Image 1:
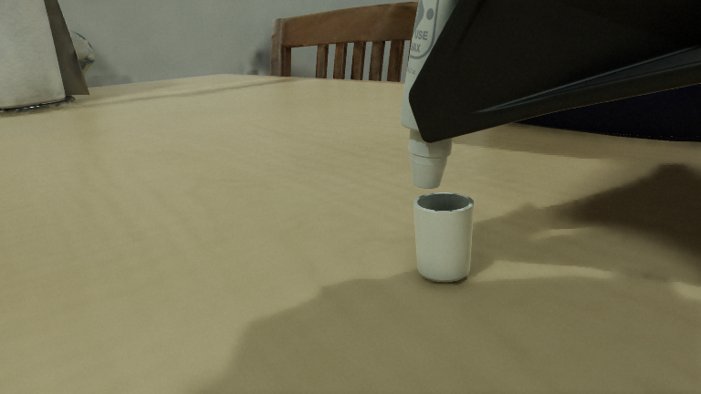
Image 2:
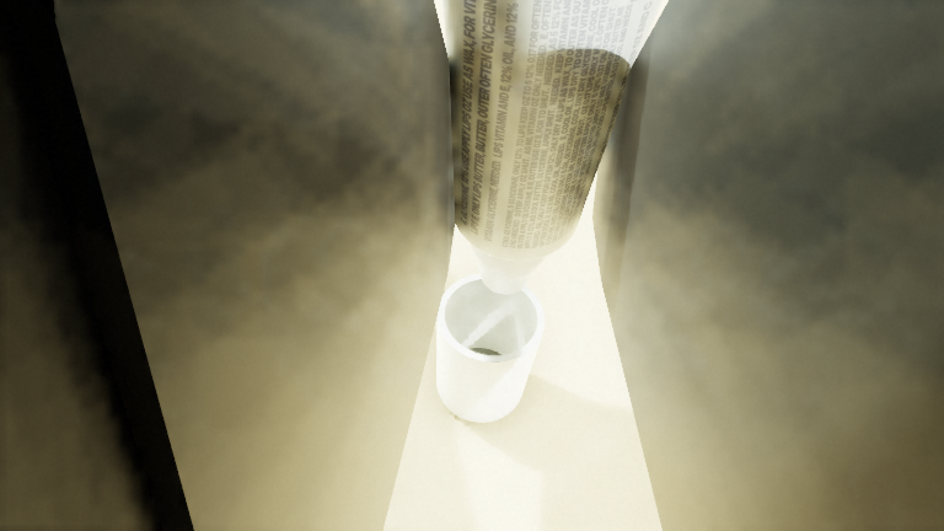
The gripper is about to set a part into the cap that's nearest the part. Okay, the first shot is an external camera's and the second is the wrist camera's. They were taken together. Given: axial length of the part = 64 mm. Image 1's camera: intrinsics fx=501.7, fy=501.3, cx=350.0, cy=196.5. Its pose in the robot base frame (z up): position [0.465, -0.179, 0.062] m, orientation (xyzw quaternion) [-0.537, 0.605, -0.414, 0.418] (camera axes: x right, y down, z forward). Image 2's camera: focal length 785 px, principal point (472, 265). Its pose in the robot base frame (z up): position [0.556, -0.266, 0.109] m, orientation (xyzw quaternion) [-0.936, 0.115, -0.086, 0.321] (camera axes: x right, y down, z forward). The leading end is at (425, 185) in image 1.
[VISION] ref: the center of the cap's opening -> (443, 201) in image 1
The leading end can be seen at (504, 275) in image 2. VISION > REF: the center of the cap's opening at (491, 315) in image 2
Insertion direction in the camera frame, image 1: [0.06, 0.95, 0.31]
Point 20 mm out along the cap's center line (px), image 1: (442, 122)
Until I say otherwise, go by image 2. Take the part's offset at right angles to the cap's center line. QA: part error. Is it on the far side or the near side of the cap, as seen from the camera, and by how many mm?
Far side, 4.5 mm
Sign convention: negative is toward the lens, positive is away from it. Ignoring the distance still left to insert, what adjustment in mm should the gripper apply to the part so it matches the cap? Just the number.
-4.5
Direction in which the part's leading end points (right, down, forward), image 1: [-0.04, 0.93, 0.36]
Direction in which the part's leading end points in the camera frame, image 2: [-0.06, 0.53, 0.85]
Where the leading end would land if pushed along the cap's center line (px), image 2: (501, 291)
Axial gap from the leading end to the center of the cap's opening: 3.8 mm
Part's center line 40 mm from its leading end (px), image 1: (443, 19)
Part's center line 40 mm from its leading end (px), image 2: (543, 56)
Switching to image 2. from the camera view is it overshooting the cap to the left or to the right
to the right
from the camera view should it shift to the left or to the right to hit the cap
to the left
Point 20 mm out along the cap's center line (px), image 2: (509, 219)
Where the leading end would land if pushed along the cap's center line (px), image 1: (426, 199)
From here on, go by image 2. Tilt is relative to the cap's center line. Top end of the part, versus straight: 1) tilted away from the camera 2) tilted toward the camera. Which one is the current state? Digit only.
2
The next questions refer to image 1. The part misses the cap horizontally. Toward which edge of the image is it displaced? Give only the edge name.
left
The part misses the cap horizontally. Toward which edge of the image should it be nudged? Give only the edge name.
right
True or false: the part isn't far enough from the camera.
False
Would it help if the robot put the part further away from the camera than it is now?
No
